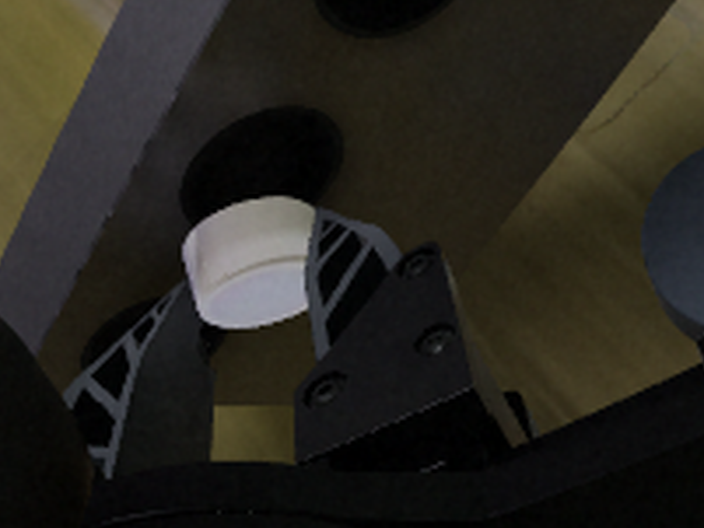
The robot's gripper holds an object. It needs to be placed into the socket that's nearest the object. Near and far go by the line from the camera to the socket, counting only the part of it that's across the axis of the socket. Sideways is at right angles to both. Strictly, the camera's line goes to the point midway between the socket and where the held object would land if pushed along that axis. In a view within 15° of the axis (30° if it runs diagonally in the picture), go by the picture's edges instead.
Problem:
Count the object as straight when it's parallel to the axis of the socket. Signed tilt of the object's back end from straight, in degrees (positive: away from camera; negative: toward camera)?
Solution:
+8°

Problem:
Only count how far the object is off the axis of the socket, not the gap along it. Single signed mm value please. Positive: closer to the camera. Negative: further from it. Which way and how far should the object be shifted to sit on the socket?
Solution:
8

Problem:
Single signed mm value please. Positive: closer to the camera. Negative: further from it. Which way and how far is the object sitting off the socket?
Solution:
-8

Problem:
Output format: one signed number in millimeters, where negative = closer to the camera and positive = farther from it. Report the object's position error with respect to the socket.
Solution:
8

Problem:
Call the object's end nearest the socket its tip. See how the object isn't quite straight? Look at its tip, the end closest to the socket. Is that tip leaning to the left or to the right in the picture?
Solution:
Right

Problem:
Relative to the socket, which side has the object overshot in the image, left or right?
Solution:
Left

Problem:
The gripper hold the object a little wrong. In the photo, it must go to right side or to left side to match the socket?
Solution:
Right side
